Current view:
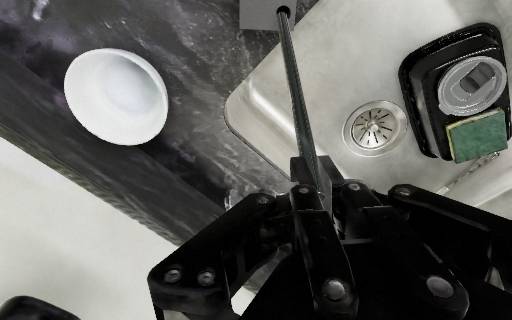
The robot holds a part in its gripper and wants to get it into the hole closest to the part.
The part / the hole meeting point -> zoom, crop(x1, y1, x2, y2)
crop(240, 0, 340, 100)
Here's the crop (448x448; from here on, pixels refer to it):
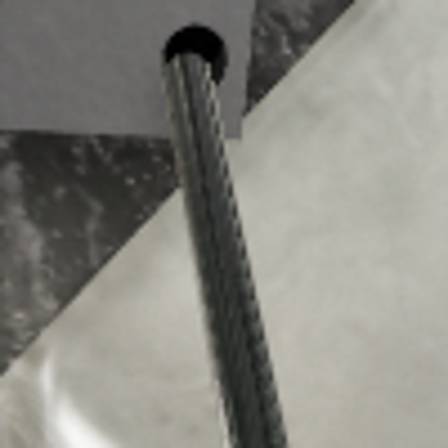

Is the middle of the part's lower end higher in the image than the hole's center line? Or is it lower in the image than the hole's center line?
lower

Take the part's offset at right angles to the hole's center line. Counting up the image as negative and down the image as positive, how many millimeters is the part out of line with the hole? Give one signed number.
+2.7 mm

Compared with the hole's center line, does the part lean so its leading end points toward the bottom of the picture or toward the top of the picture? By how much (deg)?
up, 17 degrees

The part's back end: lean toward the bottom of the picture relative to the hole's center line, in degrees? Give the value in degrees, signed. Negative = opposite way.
17

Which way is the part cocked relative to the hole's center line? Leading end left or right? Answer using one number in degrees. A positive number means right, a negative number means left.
-5
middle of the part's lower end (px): [186, 76]
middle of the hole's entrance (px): [194, 61]
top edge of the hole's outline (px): [195, 24]
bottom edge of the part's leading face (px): [184, 100]
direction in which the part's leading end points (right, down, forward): [-0.03, -0.75, 0.66]

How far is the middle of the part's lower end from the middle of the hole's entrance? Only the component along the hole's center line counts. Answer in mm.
Unclear from nearly end-on: probably 0 to 17 mm. A side view would settle it.
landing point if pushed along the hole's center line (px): [186, 74]
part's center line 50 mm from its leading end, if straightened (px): [190, 114]
